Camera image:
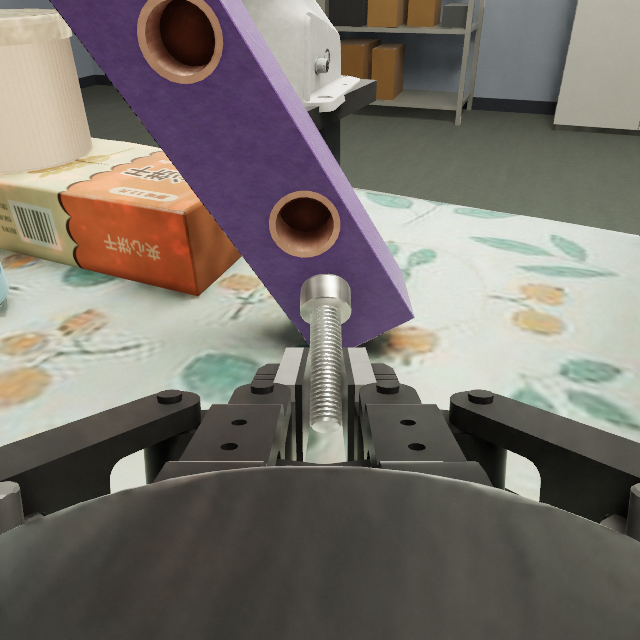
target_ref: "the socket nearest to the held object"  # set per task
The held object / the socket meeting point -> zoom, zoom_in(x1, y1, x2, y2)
zoom_in(150, 80, 540, 470)
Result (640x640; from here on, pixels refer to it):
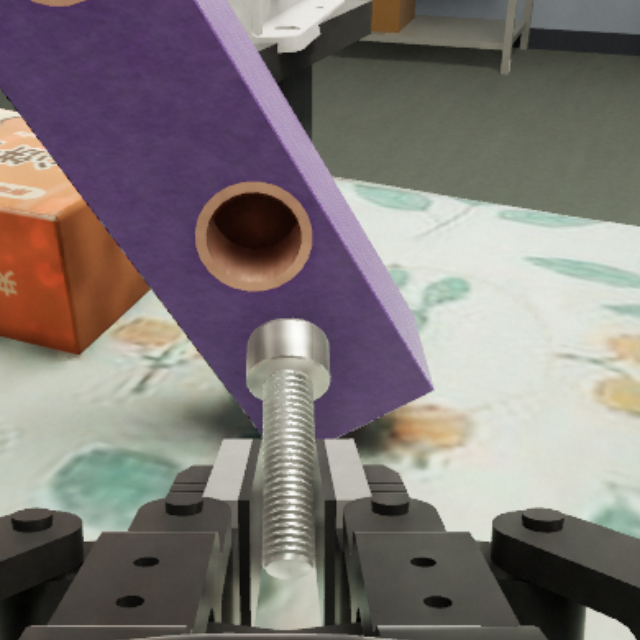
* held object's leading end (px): [288, 343]
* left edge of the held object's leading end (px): [247, 342]
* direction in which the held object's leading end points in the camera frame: [0.00, -0.80, 0.60]
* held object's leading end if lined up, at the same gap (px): [251, 282]
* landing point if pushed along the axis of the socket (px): [286, 294]

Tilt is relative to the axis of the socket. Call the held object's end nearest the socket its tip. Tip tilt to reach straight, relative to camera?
21° away from the camera.

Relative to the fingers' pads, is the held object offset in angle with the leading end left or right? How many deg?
0 degrees

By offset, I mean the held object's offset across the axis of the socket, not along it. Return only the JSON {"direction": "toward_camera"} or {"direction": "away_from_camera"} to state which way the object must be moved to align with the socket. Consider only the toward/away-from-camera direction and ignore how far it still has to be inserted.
{"direction": "toward_camera"}

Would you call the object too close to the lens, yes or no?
No

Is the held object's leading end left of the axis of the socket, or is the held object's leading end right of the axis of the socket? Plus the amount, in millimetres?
7 mm right

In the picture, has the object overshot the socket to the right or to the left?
It has overshot to the right.
